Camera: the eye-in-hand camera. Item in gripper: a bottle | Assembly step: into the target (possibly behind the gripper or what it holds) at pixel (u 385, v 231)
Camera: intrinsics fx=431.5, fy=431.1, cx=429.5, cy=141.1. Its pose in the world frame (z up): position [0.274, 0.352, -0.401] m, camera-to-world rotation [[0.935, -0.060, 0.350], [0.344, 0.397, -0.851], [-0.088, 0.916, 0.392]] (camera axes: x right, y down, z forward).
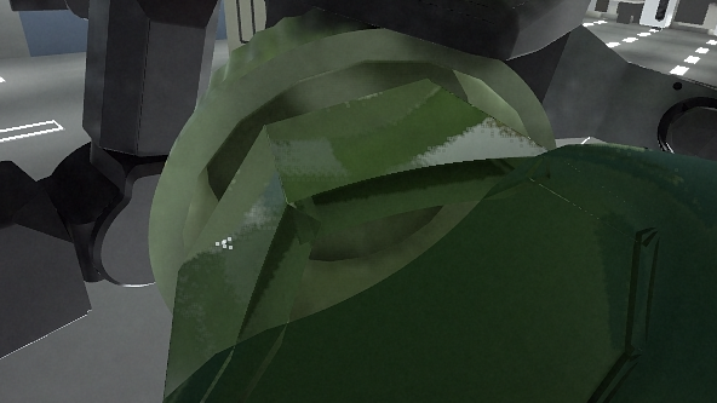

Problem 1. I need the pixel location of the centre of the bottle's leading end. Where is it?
(388, 254)

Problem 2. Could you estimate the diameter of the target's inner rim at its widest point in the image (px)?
365

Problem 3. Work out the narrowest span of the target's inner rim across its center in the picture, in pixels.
291

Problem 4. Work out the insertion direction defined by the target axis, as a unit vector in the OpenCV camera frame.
[-0.34, -0.40, 0.85]

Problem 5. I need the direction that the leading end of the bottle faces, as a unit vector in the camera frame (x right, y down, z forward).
[-0.42, -0.36, 0.83]

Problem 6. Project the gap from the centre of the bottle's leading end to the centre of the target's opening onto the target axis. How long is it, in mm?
2.8 mm

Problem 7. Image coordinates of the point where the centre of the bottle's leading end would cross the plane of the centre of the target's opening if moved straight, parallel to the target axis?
(379, 233)

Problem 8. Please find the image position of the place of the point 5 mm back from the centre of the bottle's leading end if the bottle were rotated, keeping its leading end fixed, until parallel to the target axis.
(408, 303)

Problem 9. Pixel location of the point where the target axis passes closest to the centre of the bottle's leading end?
(394, 253)

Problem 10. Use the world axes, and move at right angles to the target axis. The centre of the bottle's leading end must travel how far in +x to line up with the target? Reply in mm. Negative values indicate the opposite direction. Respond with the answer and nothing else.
0.5

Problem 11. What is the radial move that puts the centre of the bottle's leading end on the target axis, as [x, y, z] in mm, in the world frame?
[0.5, 0.0, 0.0]

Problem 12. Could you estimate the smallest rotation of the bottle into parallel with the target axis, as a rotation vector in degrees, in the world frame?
[2, 0, 4]

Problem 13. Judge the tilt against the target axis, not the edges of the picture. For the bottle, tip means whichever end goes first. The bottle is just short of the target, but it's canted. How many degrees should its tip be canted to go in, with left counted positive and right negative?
-5.0°

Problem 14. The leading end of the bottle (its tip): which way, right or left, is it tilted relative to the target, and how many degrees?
Left, 5.0°

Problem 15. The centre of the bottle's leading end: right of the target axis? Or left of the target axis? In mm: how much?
0.5 mm left
